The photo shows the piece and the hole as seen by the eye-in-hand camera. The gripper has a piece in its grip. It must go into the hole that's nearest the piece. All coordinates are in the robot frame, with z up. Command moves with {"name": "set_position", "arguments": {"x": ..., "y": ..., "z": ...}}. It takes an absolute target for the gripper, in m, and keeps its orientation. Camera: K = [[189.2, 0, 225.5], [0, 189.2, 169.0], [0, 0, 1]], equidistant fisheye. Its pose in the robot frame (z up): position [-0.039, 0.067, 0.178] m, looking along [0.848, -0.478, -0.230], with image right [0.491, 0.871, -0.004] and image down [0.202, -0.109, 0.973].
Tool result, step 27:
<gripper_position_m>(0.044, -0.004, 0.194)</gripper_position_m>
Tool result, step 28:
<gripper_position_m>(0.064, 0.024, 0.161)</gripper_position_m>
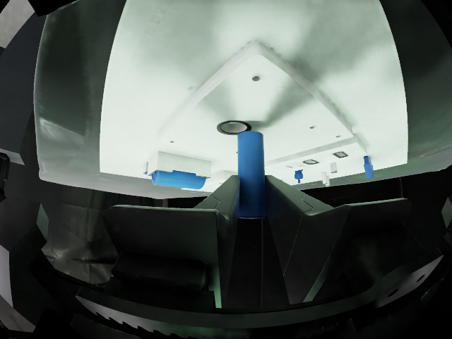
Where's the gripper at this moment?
(0.064, 0.024, 0.161)
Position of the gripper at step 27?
(0.044, -0.004, 0.194)
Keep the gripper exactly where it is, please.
{"name": "set_position", "arguments": {"x": 0.064, "y": 0.024, "z": 0.161}}
